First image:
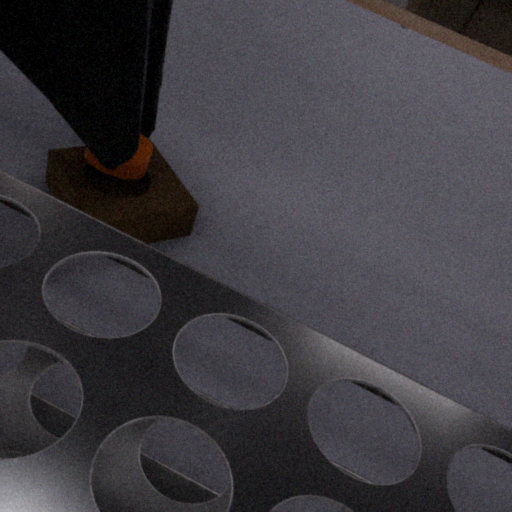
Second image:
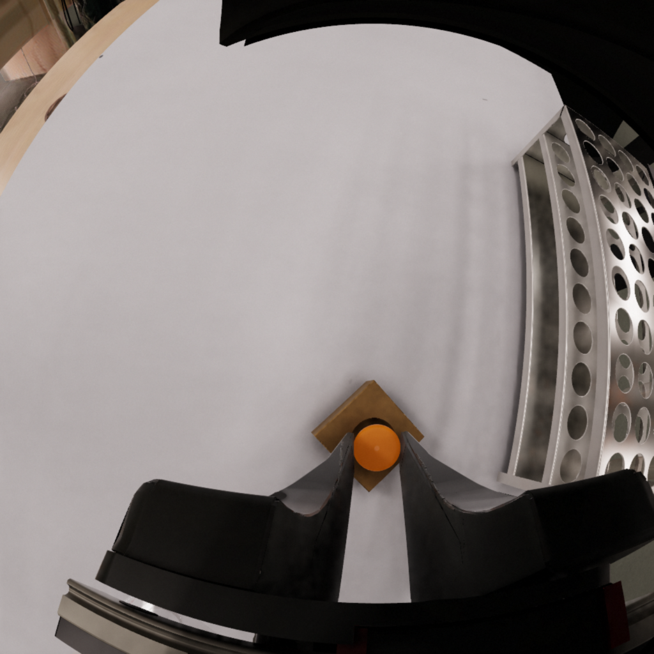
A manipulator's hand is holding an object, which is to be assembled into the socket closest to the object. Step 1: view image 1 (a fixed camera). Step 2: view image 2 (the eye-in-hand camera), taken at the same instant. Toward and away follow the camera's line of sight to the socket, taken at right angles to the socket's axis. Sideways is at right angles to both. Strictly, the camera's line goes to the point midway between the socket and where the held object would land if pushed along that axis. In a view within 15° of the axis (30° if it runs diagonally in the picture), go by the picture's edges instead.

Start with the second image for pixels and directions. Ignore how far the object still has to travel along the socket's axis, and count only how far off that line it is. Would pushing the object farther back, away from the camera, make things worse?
Yes
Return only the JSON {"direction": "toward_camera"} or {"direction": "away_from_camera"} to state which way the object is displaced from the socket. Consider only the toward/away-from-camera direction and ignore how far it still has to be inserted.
{"direction": "away_from_camera"}
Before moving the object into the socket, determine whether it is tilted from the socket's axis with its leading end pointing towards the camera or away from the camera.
Away
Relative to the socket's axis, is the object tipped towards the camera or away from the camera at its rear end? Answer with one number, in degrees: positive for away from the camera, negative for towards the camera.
-16
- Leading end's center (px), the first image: [114, 164]
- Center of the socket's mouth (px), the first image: [118, 176]
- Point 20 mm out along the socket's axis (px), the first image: [127, 128]
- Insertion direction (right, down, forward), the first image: [-0.28, 0.70, 0.65]
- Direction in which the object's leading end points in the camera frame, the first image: [-0.39, 0.83, 0.41]
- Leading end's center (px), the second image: [376, 446]
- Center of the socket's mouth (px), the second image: [373, 441]
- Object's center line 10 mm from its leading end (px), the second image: [376, 448]
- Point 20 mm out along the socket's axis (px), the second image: [387, 447]
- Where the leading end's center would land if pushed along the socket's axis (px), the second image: [373, 445]
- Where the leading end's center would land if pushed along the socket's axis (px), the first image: [112, 174]
